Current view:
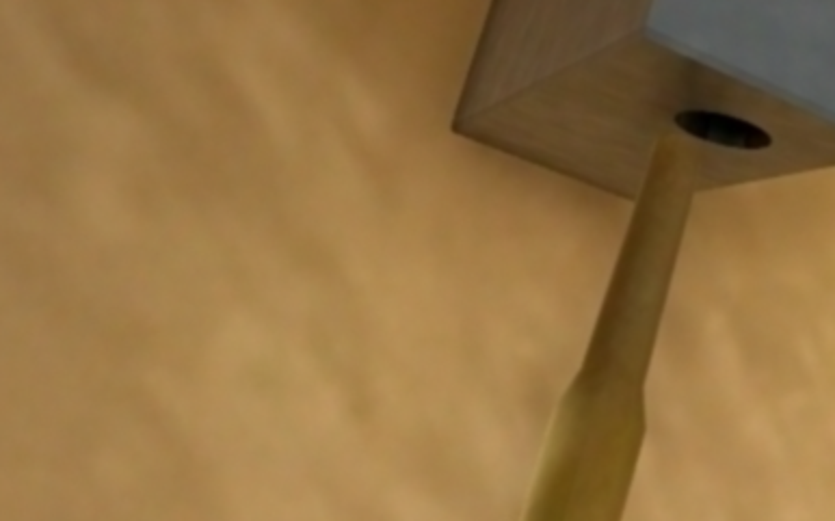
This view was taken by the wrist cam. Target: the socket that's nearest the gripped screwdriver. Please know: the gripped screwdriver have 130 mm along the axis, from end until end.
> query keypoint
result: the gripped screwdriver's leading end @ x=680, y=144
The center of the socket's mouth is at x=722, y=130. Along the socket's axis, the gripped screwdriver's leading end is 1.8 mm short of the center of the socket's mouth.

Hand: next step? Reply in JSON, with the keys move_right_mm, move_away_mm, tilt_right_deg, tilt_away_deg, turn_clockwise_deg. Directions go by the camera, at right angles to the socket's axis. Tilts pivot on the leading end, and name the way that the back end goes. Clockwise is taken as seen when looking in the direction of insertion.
{"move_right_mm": 2.6, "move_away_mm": 0.0, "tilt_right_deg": 0, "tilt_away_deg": 5, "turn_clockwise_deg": 0}
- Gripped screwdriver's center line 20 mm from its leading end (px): x=598, y=424
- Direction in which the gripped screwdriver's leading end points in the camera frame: [0.27, -0.92, 0.27]
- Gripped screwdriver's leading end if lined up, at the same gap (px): x=715, y=154
